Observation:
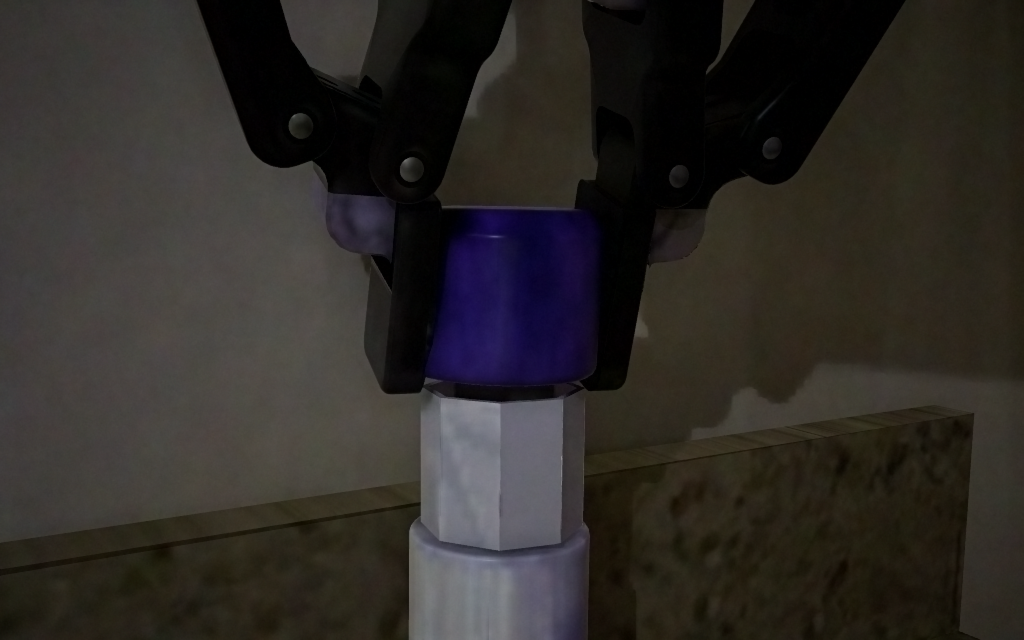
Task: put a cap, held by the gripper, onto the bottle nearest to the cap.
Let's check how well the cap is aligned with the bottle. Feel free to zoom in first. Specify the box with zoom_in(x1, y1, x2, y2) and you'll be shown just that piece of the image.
zoom_in(310, 110, 640, 440)
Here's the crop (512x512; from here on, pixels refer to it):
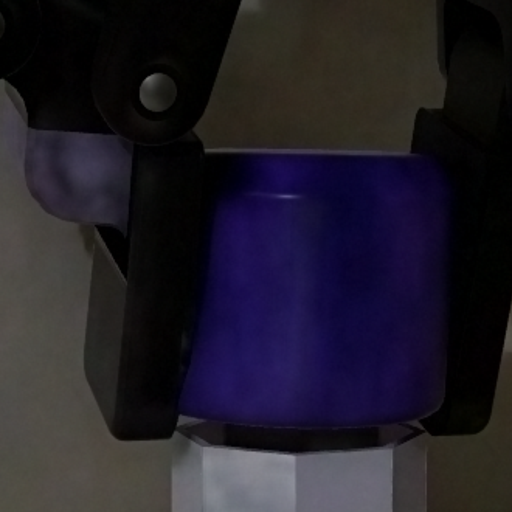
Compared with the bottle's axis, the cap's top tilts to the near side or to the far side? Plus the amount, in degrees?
Far side, 1 degree
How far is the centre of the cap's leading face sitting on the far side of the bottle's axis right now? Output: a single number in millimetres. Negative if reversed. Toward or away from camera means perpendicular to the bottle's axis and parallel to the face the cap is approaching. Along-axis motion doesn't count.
-0.3
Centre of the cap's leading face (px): (296, 406)
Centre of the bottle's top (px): (298, 430)
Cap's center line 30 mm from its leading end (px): (301, 162)
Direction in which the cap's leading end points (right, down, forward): [-0.02, 0.99, 0.11]
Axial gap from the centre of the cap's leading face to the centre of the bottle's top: 3.0 mm
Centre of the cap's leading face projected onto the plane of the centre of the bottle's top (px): (296, 430)
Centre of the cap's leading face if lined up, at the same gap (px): (298, 406)
